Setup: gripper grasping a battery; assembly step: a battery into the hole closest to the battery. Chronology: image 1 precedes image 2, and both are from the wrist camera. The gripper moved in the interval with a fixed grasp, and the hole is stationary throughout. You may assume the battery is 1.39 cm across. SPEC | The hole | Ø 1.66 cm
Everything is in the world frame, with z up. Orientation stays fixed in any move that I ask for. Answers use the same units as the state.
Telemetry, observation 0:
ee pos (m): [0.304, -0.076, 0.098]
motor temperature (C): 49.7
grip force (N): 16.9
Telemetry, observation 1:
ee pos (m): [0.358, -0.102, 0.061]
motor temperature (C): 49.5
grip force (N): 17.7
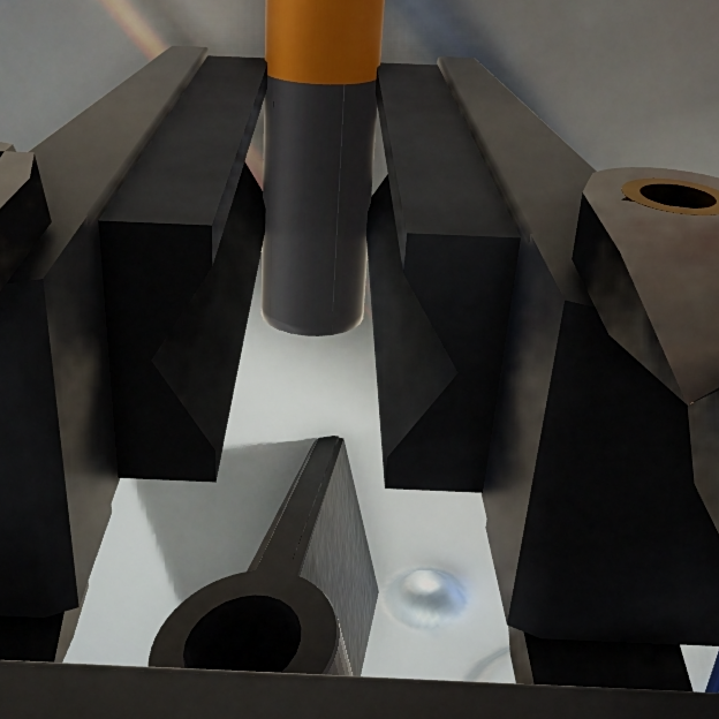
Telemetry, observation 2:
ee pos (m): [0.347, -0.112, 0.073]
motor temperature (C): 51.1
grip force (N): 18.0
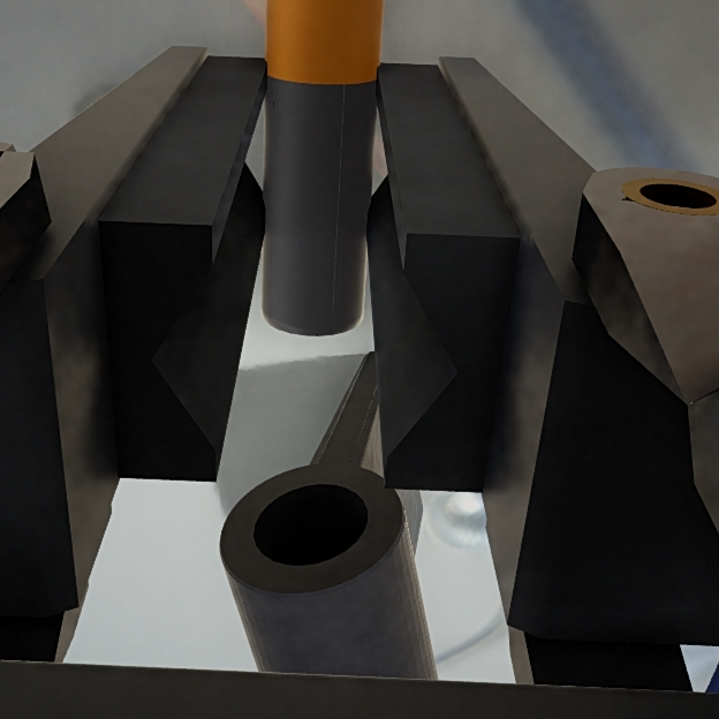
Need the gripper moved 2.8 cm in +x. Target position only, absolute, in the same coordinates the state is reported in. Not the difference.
[0.375, -0.112, 0.073]
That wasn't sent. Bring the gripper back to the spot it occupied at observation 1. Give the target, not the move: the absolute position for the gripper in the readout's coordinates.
[0.358, -0.102, 0.061]
